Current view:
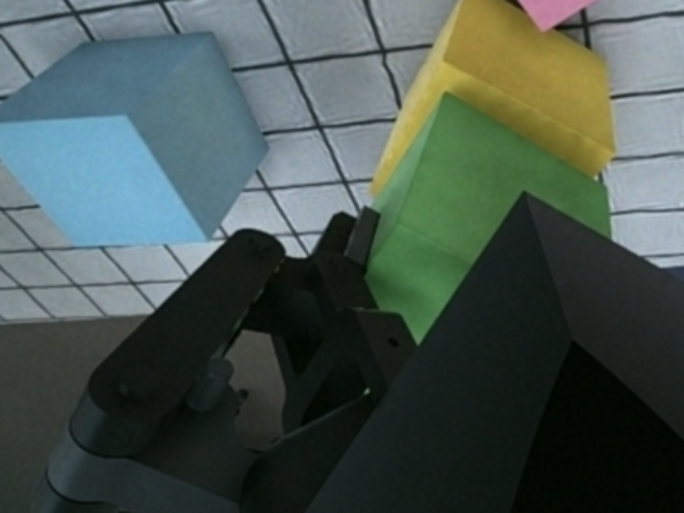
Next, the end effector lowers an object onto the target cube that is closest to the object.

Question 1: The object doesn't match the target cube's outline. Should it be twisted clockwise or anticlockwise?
anticlockwise
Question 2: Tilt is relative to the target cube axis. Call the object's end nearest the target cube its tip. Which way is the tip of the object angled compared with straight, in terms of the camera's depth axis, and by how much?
Away from the camera, 5°
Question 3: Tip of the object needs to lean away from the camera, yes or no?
No
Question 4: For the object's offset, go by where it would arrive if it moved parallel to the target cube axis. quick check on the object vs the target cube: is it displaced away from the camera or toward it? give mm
away from the camera, 10 mm
